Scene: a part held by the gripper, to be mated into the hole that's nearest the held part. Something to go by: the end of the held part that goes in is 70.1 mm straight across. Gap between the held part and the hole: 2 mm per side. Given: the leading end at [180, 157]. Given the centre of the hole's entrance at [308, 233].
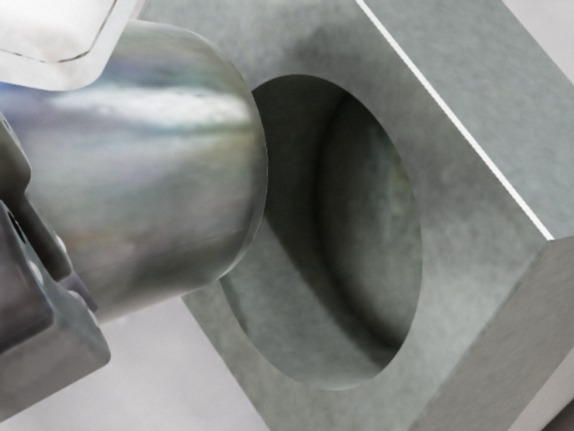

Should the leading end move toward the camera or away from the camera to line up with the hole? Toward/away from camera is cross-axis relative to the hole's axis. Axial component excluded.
toward
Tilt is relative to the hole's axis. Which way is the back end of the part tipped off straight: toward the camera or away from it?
The back end is tipped toward the camera.
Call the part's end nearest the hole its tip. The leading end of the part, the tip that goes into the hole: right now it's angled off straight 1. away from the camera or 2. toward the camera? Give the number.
1
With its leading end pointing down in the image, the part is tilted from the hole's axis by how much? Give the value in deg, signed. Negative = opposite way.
1.3
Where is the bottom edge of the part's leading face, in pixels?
[200, 285]
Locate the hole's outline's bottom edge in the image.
[335, 390]
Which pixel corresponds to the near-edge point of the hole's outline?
[419, 217]
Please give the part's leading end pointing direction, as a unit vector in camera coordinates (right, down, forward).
[0.70, -0.12, 0.70]
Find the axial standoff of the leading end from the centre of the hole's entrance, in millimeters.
21.9 mm
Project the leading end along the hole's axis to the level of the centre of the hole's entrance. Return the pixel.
[253, 146]
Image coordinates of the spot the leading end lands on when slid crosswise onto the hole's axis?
[236, 247]
